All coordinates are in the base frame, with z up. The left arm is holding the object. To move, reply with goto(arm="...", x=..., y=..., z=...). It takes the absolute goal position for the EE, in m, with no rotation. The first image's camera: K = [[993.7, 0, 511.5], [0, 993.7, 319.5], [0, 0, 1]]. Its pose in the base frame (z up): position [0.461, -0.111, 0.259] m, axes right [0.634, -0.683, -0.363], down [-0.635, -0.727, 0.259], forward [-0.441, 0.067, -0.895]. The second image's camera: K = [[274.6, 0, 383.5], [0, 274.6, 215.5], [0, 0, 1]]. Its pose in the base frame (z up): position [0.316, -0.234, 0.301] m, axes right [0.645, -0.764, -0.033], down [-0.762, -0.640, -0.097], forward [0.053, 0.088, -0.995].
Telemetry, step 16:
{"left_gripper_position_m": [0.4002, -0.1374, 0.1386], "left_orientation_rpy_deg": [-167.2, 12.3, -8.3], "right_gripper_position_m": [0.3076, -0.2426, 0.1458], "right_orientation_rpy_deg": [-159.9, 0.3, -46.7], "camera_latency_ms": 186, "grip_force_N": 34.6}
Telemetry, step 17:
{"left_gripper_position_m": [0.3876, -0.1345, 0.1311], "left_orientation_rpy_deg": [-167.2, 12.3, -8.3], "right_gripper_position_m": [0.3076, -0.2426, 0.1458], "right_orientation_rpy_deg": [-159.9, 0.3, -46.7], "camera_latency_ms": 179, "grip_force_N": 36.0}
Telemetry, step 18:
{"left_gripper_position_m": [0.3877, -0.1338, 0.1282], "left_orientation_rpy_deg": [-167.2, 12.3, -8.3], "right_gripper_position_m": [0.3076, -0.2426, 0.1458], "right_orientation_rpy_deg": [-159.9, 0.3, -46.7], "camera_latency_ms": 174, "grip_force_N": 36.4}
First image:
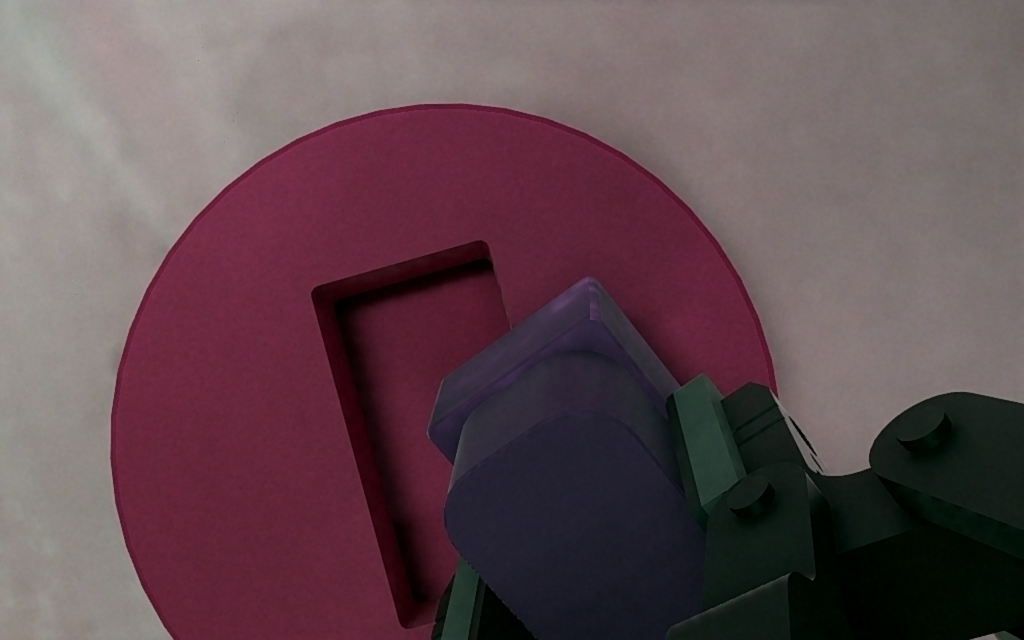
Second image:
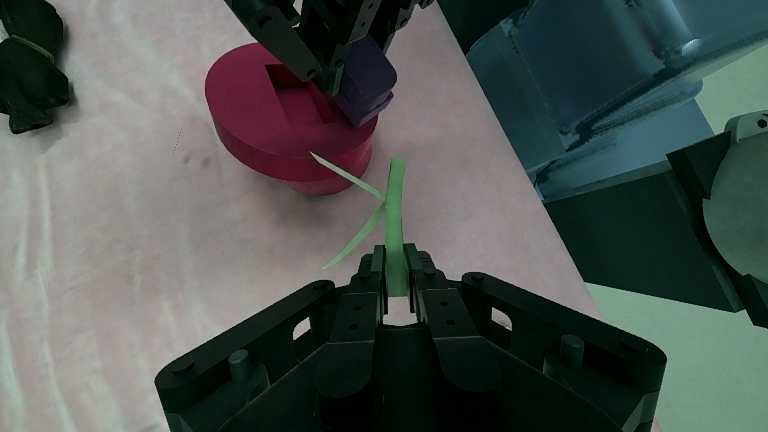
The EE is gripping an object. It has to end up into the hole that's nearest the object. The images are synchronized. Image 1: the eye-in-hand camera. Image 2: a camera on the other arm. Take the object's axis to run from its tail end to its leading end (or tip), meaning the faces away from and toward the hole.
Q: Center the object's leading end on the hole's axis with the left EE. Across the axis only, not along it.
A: goto(arm="left", x=0.3707, y=-0.1077, z=0.1377)
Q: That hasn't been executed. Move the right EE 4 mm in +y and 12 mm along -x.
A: goto(arm="right", x=0.2956, y=-0.2386, z=0.1458)
